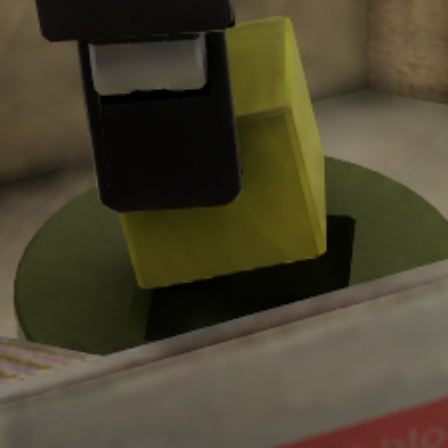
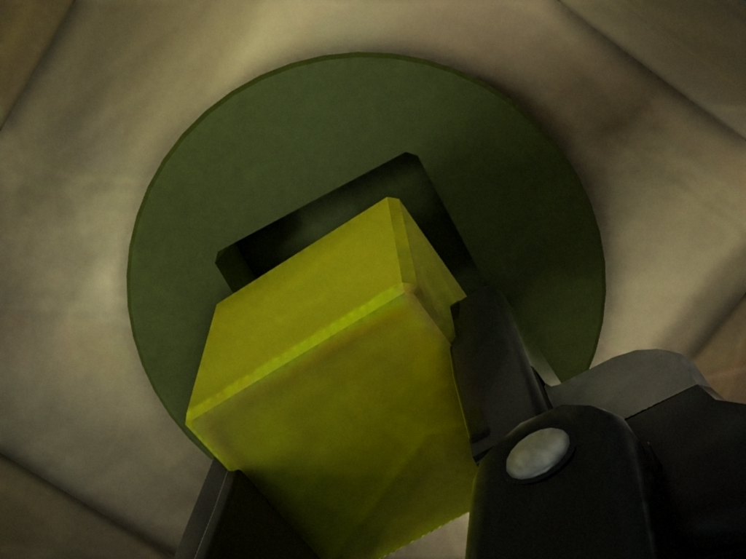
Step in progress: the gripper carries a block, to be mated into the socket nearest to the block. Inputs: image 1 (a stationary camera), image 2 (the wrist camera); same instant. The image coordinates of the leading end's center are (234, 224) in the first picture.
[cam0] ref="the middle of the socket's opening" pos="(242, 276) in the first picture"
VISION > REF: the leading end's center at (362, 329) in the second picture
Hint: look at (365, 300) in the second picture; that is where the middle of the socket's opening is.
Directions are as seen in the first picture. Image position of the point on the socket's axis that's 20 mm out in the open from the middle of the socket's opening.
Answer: (239, 175)
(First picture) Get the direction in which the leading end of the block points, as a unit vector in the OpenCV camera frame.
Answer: [0.17, 0.85, 0.50]
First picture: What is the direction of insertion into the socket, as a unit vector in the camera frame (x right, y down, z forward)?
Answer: [-0.03, 0.84, 0.54]
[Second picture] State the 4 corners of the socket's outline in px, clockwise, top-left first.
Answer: (210, 255), (414, 146), (517, 344), (320, 441)
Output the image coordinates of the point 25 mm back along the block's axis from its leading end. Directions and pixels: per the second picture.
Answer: (369, 433)
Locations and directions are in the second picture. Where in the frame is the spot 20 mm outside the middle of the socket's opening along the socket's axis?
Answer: (363, 341)
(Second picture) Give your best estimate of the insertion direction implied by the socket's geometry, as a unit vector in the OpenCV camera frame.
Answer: [0.01, -0.24, 0.97]
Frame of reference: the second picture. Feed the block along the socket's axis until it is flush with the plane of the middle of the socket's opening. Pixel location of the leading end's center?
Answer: (363, 310)
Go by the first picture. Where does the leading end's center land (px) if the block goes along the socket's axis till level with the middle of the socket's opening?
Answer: (235, 272)
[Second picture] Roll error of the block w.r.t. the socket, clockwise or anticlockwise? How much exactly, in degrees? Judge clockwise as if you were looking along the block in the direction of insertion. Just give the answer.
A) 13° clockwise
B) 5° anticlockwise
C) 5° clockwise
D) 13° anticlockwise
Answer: B
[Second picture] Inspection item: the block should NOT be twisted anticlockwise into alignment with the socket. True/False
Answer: True
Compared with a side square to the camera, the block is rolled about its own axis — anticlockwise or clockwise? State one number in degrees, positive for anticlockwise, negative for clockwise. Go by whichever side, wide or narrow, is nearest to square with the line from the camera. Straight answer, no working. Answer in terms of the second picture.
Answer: 30
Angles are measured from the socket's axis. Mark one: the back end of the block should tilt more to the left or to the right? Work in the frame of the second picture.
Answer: left
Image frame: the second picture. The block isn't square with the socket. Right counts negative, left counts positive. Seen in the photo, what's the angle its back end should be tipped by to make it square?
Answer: 4°
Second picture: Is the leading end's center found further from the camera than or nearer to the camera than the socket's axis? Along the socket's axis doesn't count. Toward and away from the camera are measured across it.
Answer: further
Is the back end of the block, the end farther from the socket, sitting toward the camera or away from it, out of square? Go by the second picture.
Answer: Away from it
